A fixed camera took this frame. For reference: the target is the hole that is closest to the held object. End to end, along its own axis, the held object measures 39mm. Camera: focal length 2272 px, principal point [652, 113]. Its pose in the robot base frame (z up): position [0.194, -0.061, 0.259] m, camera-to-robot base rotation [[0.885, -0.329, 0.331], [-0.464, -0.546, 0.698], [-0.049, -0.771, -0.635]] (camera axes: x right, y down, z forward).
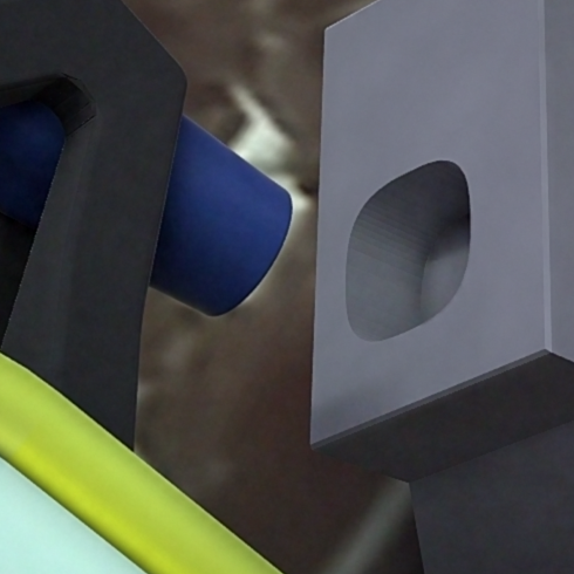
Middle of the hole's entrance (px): [406, 250]
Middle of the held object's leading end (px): [247, 253]
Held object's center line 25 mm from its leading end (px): [52, 135]
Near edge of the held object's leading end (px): [275, 263]
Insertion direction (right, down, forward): [0.65, 0.36, 0.67]
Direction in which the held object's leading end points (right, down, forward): [0.71, 0.51, 0.48]
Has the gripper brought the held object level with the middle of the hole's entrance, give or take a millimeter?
No
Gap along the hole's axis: 29 mm
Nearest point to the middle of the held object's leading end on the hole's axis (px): [219, 168]
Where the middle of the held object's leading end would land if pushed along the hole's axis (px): [439, 332]
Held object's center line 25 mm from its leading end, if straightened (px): [56, 174]
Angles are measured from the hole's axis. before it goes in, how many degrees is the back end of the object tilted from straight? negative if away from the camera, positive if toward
-12°
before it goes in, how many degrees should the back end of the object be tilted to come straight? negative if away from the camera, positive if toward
+12°
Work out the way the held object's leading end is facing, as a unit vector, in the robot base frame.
[0.62, -0.27, -0.73]
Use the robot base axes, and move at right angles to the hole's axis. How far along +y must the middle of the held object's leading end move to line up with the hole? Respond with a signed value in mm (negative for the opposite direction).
14
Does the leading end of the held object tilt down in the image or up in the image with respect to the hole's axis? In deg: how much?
Down, 8 deg
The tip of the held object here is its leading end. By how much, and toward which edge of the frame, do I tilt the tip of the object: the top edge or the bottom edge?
8° toward the top edge
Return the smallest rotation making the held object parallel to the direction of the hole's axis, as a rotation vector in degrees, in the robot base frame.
[10, -2, 10]
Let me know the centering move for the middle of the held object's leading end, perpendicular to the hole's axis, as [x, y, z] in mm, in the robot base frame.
[1.8, 13.8, 1.1]
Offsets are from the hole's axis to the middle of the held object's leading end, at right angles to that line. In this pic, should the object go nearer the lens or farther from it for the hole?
Farther
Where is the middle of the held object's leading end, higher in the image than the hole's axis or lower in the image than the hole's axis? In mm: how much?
Lower, 7 mm
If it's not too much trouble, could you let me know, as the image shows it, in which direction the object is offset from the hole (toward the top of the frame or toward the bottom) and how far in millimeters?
Toward the bottom of the frame, 7 mm
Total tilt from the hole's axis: 14 deg
